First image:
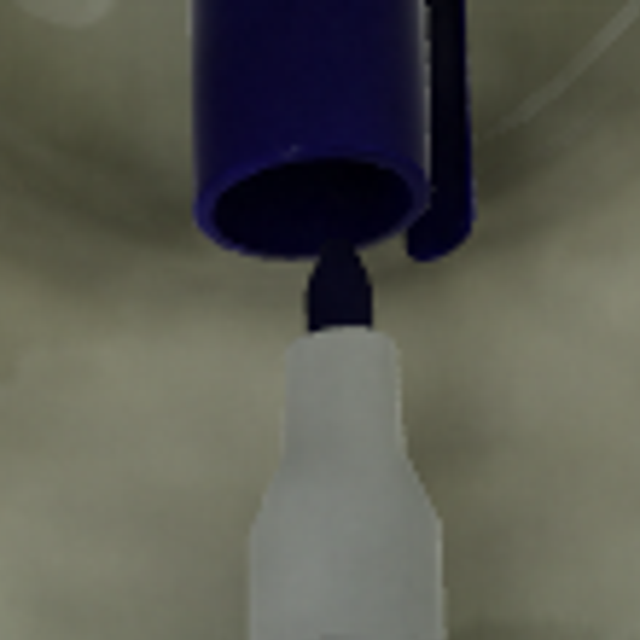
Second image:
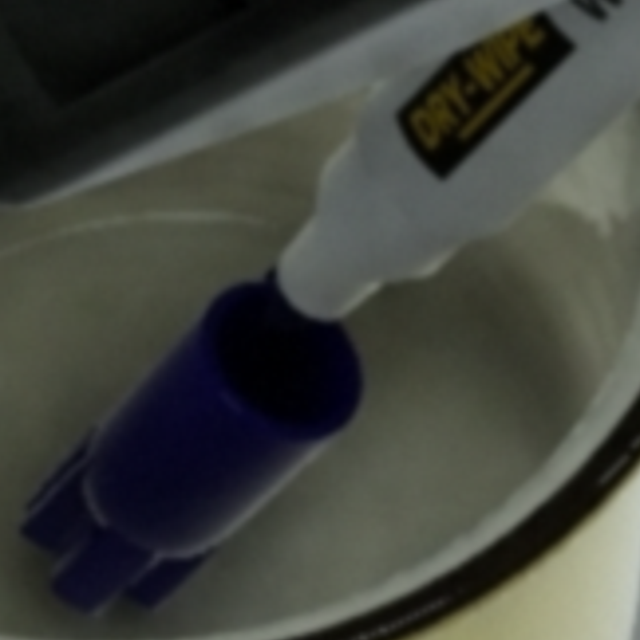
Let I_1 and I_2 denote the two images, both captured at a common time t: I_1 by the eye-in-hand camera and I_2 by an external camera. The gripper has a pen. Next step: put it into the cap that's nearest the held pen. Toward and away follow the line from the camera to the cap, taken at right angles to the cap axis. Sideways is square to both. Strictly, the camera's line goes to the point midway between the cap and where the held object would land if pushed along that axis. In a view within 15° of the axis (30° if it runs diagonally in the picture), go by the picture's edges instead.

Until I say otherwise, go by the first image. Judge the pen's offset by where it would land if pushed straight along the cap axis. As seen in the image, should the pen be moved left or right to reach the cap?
Left

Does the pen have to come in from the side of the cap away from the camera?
No
